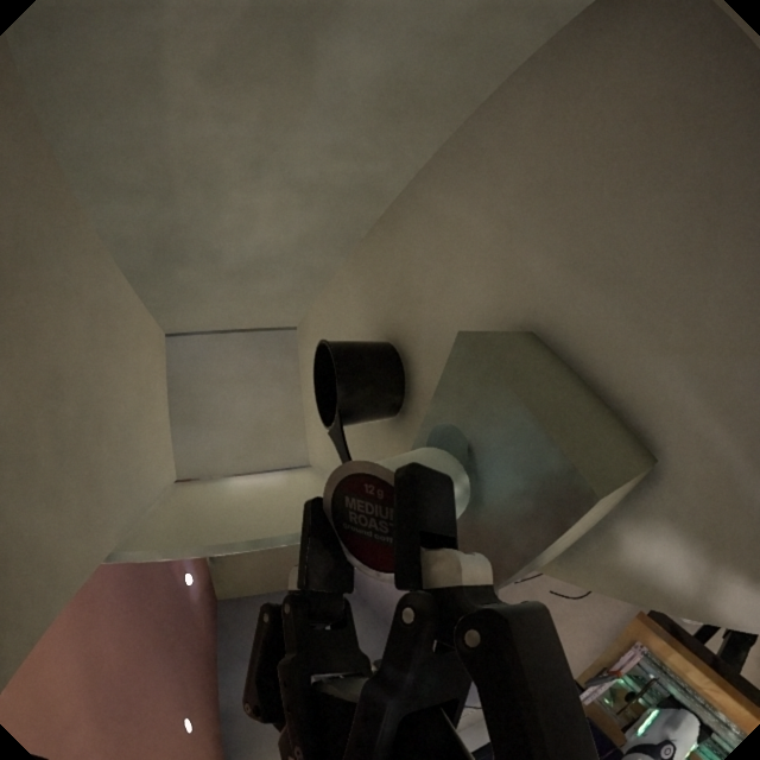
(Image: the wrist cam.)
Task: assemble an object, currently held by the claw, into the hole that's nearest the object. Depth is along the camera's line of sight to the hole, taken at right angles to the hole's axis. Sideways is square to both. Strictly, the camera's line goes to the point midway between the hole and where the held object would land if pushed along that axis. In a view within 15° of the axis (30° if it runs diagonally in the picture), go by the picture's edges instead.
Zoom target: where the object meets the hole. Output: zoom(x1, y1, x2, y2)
zoom(340, 350, 580, 590)
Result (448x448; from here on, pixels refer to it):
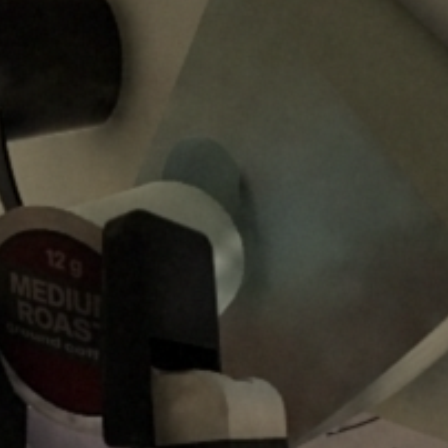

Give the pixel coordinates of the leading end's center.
(177, 250)

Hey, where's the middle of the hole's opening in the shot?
(204, 217)

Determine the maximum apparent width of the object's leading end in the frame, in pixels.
146

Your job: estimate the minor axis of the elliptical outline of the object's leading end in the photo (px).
121

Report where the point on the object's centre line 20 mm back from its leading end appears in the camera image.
(132, 280)

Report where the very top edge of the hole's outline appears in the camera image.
(184, 136)

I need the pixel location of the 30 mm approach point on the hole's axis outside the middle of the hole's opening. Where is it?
(94, 241)

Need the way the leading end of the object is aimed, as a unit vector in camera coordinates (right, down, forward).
[0.61, -0.10, 0.79]

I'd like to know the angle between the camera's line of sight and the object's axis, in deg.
36

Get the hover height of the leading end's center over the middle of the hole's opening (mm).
8.8

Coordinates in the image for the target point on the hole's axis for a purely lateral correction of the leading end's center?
(173, 224)

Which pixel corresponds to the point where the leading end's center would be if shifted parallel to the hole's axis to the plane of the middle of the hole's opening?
(207, 242)

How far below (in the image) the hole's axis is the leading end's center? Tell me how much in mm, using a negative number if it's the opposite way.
6.4

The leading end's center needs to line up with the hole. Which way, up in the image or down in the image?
up

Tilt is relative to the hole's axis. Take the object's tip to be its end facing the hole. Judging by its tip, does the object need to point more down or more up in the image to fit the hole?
down

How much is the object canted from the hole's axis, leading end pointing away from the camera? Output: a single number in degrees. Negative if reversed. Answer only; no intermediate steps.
26

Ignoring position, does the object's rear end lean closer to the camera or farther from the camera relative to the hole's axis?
closer
